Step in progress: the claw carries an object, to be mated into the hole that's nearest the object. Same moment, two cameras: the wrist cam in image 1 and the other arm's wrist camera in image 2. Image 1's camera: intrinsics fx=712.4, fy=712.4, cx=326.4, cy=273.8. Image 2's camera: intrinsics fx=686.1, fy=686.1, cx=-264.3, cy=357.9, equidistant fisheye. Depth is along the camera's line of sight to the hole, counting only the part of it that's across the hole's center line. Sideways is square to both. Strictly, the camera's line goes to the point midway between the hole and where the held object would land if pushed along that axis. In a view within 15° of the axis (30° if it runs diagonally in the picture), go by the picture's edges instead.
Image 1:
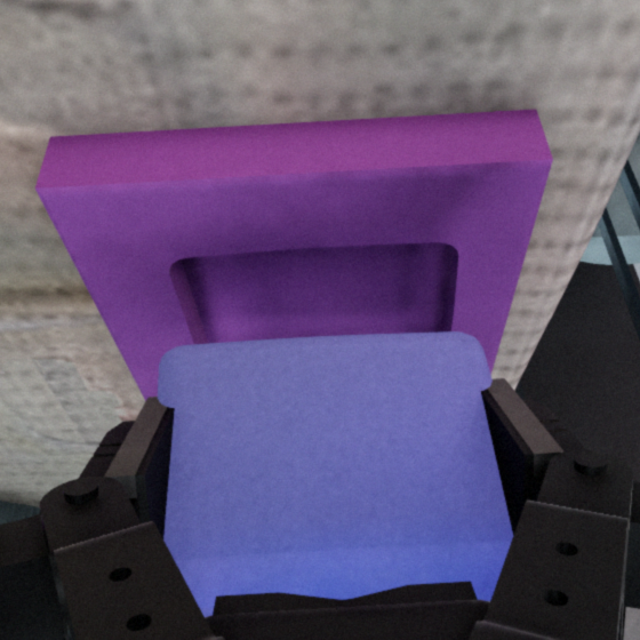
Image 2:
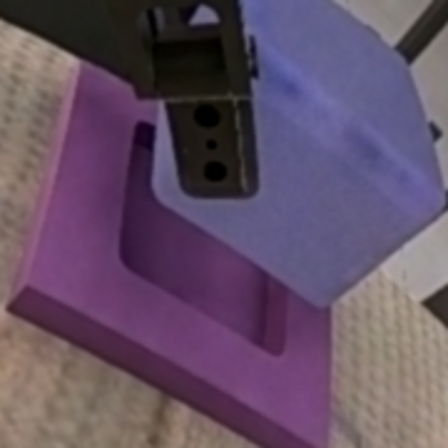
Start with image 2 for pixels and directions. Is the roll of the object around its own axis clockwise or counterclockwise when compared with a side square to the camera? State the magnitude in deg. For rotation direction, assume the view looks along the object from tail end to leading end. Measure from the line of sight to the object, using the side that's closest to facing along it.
26.3 deg counterclockwise

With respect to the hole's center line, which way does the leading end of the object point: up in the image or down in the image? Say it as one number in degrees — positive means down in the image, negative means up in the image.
0.4

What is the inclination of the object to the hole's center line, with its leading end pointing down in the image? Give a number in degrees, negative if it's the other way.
0.4

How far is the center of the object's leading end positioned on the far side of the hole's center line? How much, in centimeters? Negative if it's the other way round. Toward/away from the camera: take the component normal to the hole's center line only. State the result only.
-0.23

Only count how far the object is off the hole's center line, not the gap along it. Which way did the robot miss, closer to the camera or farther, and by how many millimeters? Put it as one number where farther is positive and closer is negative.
-2.3 mm

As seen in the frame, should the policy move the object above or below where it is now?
Below
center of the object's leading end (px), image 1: (324, 406)
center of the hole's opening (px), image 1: (321, 330)
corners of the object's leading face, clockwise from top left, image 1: (160, 338), (484, 324), (444, 456), (206, 467)
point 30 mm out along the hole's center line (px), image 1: (325, 429)
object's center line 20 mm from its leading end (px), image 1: (328, 483)
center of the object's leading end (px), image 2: (245, 178)
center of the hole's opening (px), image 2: (212, 229)
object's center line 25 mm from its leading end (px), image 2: (290, 128)
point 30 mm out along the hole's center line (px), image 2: (263, 178)
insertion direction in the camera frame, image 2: [-0.04, 0.38, 0.92]
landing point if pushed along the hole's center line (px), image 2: (201, 222)
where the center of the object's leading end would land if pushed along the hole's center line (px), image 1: (321, 320)
